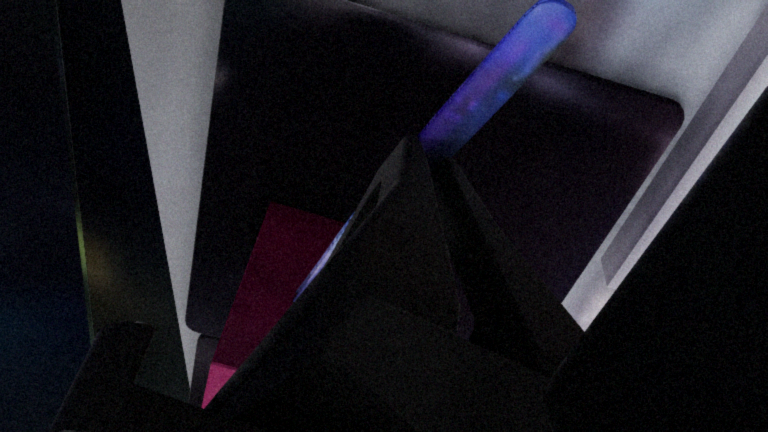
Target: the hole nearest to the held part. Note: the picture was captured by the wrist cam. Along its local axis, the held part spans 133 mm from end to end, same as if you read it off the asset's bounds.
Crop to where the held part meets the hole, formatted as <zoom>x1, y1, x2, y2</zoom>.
<zoom>250, 210, 380, 340</zoom>
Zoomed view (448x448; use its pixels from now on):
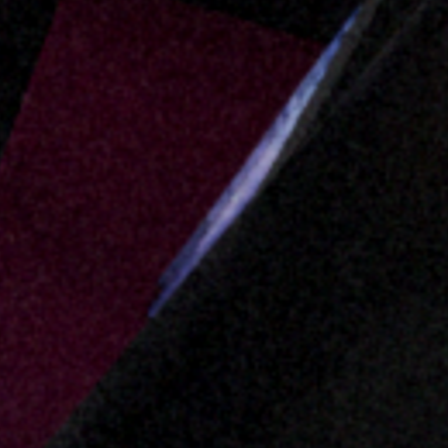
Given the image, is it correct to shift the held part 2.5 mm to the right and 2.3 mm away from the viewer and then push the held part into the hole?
Not yet. Tilt the held part's rear end 14 deg to the left and 9 deg away from the viewer, pivoting on its leading end. Then make that move, and slide it straight in.
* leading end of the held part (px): (156, 298)
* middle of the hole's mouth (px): (181, 304)
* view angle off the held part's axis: 35 deg
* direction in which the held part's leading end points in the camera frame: [-0.49, 0.51, 0.71]
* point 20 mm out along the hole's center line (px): (226, 166)
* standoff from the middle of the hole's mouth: 2.4 mm
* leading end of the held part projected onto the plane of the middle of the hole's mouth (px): (151, 313)
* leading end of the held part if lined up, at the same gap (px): (186, 288)
